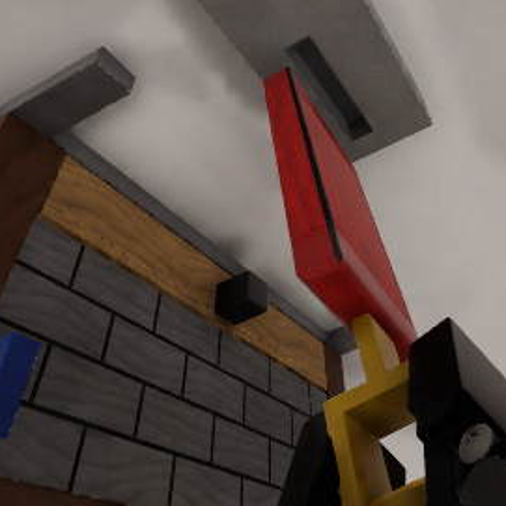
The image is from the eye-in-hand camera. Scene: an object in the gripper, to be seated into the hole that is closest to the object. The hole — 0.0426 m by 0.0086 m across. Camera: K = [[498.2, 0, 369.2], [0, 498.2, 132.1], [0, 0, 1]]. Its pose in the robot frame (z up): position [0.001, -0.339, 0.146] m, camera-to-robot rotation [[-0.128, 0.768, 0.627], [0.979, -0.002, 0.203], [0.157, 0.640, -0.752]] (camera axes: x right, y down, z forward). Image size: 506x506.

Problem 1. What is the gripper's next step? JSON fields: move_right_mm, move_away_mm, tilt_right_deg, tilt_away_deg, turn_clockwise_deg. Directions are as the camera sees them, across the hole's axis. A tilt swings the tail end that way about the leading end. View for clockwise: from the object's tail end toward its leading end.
{"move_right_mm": 7.3, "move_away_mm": -0.1, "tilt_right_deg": -6, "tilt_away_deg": 5, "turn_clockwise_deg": -3}

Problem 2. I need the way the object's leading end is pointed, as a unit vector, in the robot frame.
[0.11, -0.08, -0.99]

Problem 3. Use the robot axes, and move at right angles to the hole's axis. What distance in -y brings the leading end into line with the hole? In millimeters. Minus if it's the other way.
-7.2

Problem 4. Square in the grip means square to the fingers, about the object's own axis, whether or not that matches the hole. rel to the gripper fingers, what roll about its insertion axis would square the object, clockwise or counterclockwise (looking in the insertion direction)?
counterclockwise

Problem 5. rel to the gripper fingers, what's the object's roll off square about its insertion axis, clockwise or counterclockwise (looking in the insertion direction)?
clockwise

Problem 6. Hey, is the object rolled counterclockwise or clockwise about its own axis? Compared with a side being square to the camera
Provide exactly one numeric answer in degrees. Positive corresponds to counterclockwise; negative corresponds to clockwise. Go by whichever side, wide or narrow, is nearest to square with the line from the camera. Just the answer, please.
15

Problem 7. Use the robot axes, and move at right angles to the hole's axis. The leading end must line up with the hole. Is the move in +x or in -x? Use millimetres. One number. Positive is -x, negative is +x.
1.4

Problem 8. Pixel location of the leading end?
(312, 127)

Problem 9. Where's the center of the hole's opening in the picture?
(332, 93)

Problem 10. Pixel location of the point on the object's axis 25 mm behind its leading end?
(328, 181)

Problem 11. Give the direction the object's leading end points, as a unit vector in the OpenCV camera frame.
[-0.25, -0.55, 0.79]

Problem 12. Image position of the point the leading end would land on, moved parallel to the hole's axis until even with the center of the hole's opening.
(308, 96)
